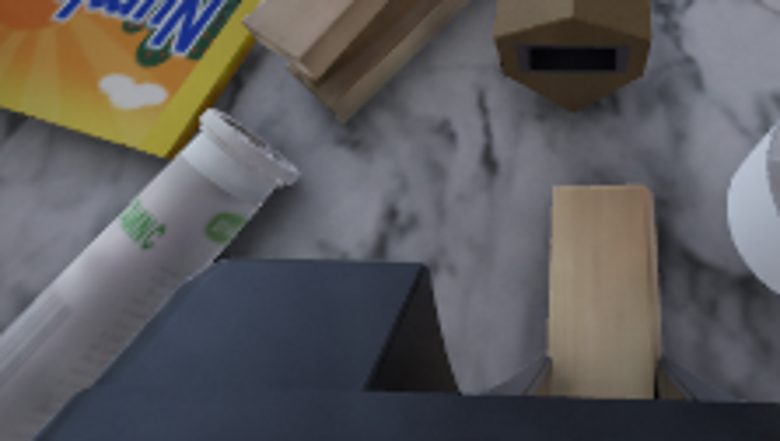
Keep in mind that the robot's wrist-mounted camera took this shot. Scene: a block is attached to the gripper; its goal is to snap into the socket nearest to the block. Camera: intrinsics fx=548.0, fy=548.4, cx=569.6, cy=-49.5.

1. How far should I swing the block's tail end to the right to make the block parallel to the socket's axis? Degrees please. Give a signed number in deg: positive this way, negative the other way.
0
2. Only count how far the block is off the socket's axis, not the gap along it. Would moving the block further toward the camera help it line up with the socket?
Yes
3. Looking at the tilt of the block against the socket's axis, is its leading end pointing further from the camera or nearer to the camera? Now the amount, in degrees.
4 degrees nearer
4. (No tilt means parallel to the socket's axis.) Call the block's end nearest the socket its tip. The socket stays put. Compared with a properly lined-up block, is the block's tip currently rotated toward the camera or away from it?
The tip is rotated 4° toward the camera.
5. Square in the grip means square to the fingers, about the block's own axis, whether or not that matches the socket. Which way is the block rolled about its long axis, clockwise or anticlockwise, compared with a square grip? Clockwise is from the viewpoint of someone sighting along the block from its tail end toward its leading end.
Anticlockwise
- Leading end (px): [603, 189]
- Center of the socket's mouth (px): [573, 59]
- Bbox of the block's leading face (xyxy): [552, 184, 653, 194]
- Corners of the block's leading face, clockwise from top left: [552, 186], [645, 184], [653, 192], [567, 194]
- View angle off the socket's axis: 65 degrees
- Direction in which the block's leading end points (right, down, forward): [0.02, -0.85, 0.52]
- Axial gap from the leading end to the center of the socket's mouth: 32.3 mm
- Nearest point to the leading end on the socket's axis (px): [571, 177]
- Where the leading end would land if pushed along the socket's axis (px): [601, 77]
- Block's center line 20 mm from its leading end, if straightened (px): [605, 274]
